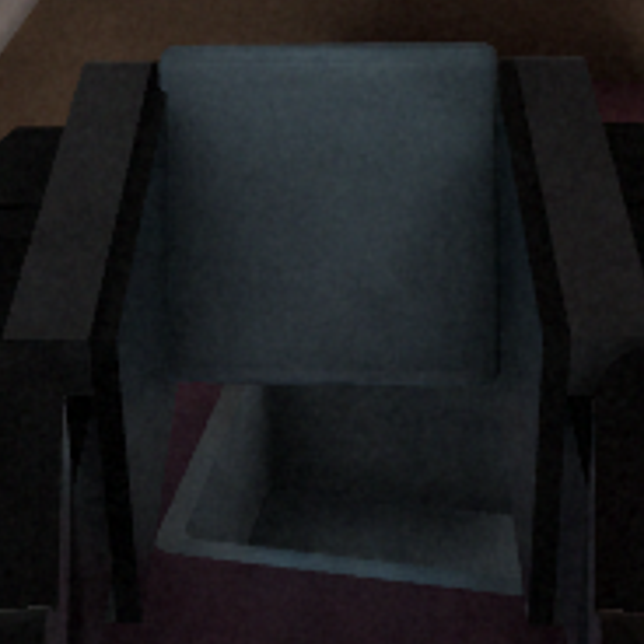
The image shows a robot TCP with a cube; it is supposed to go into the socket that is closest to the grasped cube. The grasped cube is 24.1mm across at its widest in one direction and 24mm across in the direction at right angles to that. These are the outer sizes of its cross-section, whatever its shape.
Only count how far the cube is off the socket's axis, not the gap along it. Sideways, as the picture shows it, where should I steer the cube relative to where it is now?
Further right
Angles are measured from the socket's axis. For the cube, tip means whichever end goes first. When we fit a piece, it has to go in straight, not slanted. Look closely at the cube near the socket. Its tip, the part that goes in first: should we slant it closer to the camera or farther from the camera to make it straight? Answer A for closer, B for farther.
B
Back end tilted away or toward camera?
away
